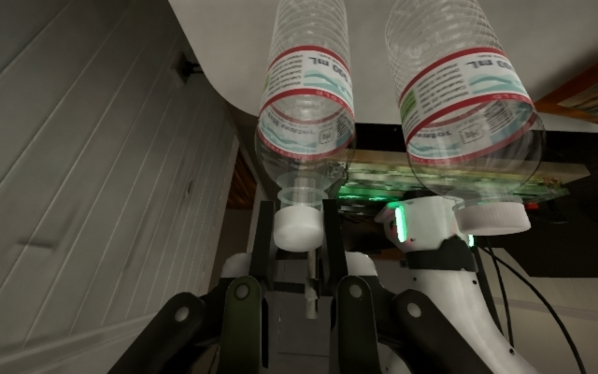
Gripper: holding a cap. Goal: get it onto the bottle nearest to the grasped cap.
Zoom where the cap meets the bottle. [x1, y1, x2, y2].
[250, 160, 360, 270]
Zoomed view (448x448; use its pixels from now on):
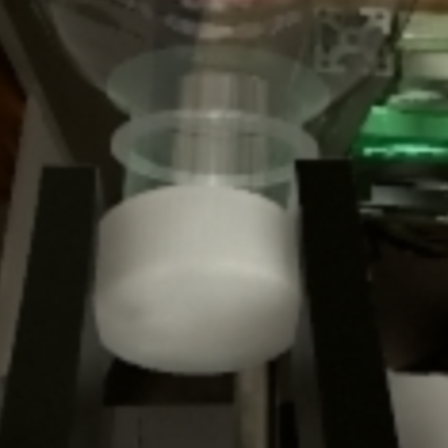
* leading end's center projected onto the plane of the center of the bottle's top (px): (202, 157)
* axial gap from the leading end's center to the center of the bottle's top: 12.9 mm
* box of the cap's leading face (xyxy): [91, 184, 303, 304]

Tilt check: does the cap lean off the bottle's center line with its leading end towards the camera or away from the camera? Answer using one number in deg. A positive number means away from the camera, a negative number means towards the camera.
21

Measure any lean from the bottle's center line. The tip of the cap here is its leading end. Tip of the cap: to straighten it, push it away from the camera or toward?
Toward
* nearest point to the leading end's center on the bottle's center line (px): (209, 250)
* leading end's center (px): (197, 250)
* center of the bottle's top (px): (214, 158)

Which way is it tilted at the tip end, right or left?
left

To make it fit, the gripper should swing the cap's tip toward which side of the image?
Right
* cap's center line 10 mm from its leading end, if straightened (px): (192, 327)
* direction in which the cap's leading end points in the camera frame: [0.00, -0.72, 0.70]
